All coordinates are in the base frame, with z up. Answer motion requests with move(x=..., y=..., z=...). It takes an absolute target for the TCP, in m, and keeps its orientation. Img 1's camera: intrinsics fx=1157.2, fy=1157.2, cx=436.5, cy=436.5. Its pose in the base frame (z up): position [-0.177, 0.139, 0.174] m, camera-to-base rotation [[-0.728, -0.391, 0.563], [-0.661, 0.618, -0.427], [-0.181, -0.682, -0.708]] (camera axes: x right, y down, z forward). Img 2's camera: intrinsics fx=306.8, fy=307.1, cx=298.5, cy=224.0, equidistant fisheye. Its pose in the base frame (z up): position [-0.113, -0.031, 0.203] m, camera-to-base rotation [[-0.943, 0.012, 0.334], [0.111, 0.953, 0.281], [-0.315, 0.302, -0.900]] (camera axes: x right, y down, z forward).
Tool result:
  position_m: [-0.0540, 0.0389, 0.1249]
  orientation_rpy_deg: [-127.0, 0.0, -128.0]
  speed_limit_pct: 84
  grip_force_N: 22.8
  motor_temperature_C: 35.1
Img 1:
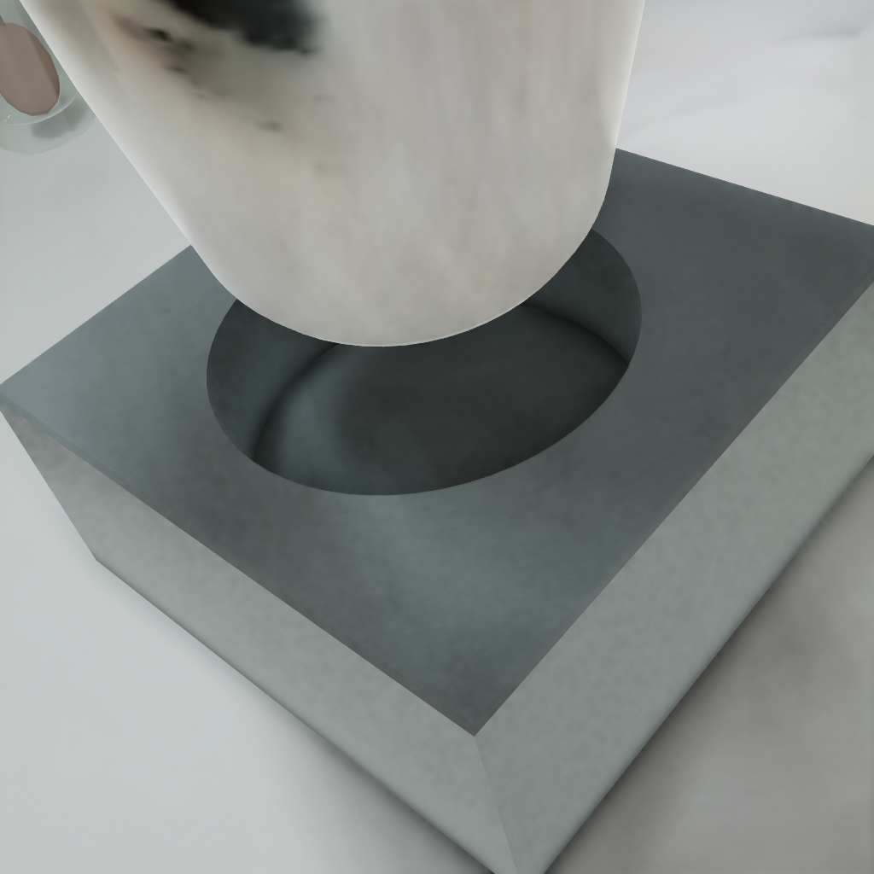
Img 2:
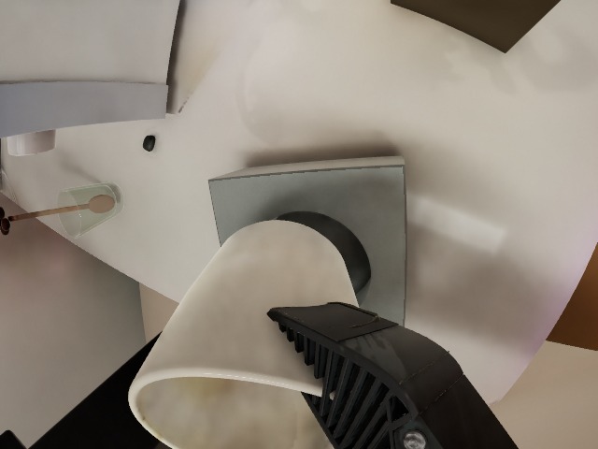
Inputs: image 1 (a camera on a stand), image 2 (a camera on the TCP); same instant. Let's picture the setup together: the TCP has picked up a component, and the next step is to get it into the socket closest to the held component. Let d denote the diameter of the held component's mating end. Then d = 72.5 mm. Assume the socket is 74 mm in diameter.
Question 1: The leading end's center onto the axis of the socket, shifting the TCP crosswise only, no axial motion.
move(x=-0.0609, y=0.0478, z=0.1249)
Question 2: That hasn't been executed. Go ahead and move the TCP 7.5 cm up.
move(x=-0.0540, y=0.0389, z=0.1999)
